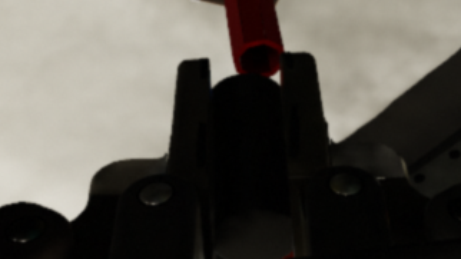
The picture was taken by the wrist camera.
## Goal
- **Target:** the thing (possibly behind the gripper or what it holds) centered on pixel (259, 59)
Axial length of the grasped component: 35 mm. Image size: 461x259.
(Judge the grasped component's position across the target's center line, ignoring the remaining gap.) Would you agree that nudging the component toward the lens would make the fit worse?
Yes
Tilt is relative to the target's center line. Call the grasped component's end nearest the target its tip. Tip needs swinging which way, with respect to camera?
Toward the camera.
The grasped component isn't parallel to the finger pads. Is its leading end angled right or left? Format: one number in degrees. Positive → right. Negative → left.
-2
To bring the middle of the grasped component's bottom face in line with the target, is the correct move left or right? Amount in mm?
4 mm right
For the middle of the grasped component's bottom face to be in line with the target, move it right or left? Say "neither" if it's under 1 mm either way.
Right
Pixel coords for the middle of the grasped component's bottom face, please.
(246, 101)
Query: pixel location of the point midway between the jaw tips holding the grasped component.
(248, 102)
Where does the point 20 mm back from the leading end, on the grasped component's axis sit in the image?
(251, 174)
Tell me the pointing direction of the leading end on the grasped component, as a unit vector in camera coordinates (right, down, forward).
[-0.07, -0.64, 0.76]
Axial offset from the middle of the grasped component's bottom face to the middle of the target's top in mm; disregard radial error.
15 mm
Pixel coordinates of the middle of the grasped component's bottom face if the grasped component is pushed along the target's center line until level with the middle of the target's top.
(238, 52)
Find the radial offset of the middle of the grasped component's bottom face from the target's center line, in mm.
6
